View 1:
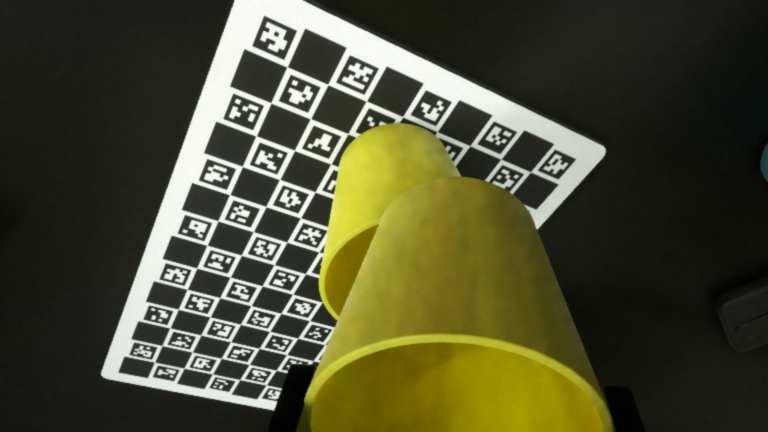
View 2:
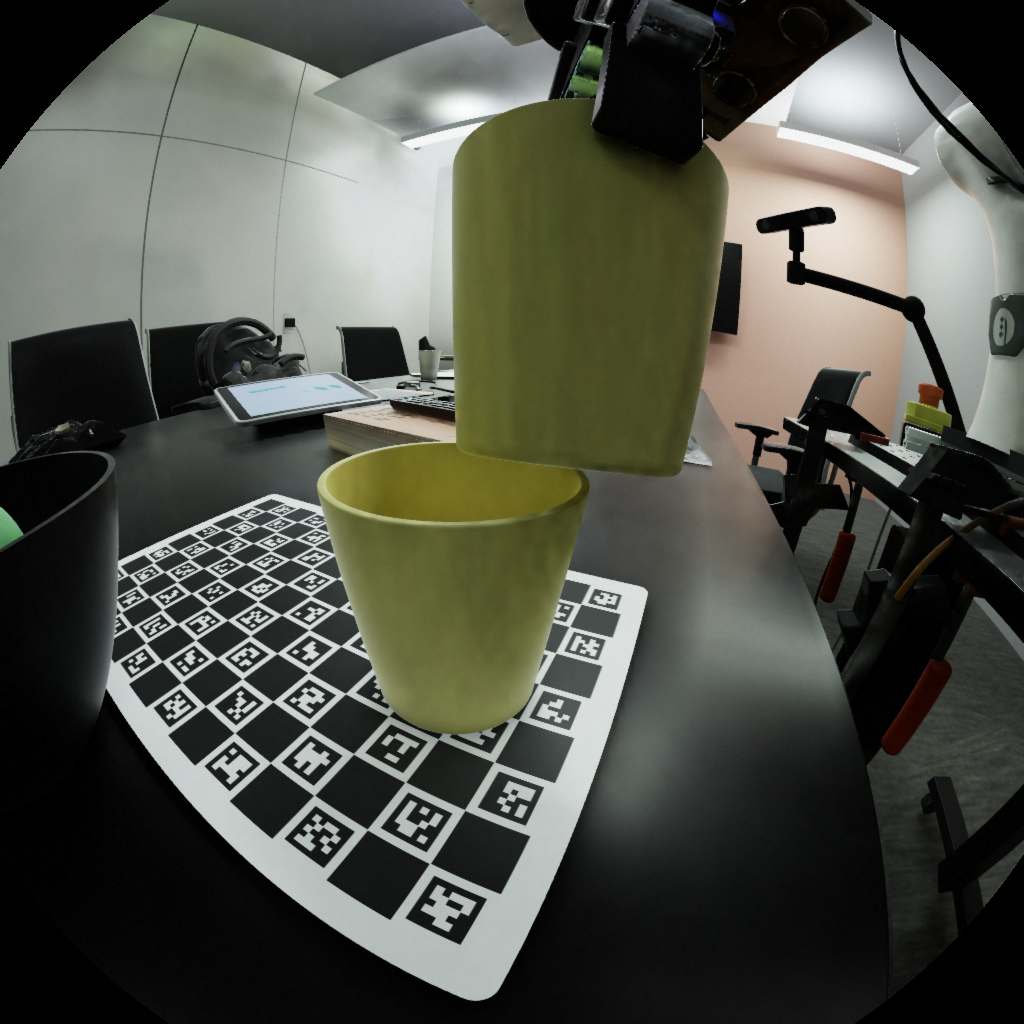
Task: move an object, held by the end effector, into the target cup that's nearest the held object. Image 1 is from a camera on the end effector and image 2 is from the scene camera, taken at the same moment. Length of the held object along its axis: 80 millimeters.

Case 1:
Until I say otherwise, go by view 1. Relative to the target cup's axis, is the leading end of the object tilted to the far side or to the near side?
Far side
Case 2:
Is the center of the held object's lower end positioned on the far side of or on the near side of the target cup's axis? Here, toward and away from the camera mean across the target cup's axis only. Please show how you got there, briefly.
View 1: leading end at (455, 239), target cup at (413, 283)
View 2: leading end at (568, 462), target cup at (453, 470)
Let g be the gap along the axis, d the offset away from view 1's camera, and s the offset to the right in view 1
s ≈ 19.7 mm
In view 1 it looks -13.1 mm out along the axis: 0.75 g + 0.66 d - 0.04 s = -13.1
In view 2 it looks 29.4 mm across the axis (right is positive): -0.99 d + 0.17 s = 29.4
Solving: g = 6.7 mm, d = -26.3 mm
=> Near side
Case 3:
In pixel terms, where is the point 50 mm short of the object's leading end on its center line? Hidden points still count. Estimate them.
(453, 345)
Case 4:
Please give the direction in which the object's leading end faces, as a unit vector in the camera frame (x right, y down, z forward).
[0.12, -0.60, 0.79]
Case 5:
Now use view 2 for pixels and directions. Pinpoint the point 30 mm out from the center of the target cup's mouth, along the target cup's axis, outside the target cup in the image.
(455, 365)
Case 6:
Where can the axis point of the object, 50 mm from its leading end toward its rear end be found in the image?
(584, 278)
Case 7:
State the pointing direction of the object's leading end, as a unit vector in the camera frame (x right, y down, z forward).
[-0.10, 0.98, 0.17]
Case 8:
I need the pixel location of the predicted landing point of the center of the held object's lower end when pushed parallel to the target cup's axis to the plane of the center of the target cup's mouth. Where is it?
(565, 488)
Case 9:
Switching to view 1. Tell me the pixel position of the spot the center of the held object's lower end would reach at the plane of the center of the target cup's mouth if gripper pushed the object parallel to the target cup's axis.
(452, 227)
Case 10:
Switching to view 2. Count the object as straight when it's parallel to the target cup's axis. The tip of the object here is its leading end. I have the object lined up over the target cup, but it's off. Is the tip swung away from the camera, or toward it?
Toward the camera.
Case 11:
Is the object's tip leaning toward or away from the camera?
It's leaning toward the camera.
